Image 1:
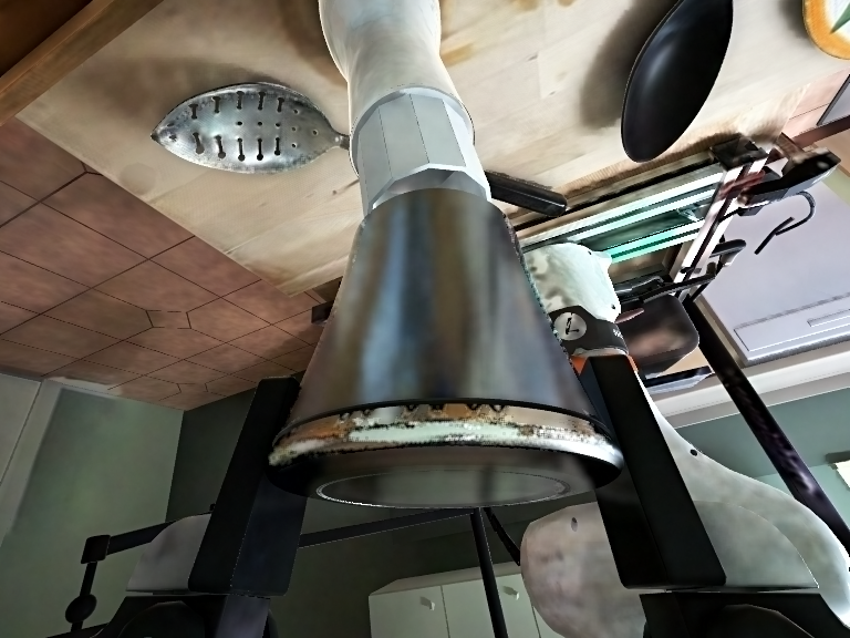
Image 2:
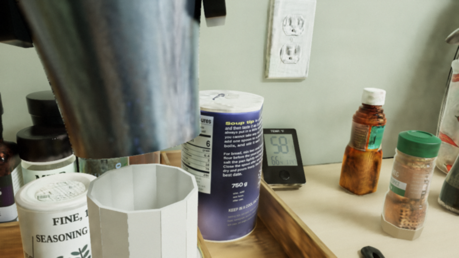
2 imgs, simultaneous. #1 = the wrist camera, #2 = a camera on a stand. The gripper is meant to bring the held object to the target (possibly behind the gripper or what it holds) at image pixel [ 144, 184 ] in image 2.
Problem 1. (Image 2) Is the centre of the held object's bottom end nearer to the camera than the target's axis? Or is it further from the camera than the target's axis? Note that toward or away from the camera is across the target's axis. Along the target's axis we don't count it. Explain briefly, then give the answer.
Image 2: leading end at [139, 139], target at [144, 184]
Image 1: leading end at [434, 258], target at [430, 220]
Let g be the gap along the axis, d the offset away from image 2's camera, and s the offset to the right in image 2
s ≈ -1.1 mm
In image 2 it looks 17.1 mm out along the axis: 0.9 g + 0.45 d = 17.1
In image 1 it looks 10.6 mm out along the axis: 0.72 g - 0.69 d - 0.08 s = 10.6
Solving: g = 17.5 mm, d = 3.0 mm
Final answer: further
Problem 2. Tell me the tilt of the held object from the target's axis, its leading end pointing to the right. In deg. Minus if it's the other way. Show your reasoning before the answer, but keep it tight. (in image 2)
Leading end at [139, 139]
30 mm back along its center line: [125, 59]
If it were straight, that would be at [136, 60]
The difference has a component of 11.6 px to the left
At about 2.89 px/mm, that's 11.6 / 2.89 = 4.0 mm
Its rear end leans asin(4.0 / 30) = 8° that way, so its leading end points to the right
Final answer: 8
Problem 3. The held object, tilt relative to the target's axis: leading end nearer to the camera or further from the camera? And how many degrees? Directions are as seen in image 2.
nearer, 7°
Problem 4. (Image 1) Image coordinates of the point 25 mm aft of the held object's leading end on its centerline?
[436, 331]
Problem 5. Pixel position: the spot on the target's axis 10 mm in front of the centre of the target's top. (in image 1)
[436, 244]
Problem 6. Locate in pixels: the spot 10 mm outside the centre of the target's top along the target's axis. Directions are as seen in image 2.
[143, 161]
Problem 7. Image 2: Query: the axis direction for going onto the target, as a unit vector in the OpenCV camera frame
[-0.04, 0.95, 0.30]
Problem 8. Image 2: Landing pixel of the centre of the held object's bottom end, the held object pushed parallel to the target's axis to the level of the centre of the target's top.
[141, 181]
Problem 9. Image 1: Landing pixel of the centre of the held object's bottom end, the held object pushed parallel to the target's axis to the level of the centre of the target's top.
[424, 215]
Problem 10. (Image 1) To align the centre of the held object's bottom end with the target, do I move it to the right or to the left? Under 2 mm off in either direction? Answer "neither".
neither
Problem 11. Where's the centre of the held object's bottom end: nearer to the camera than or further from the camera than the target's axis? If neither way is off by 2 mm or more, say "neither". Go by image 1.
nearer
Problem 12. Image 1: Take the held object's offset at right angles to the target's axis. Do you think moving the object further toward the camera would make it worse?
Yes
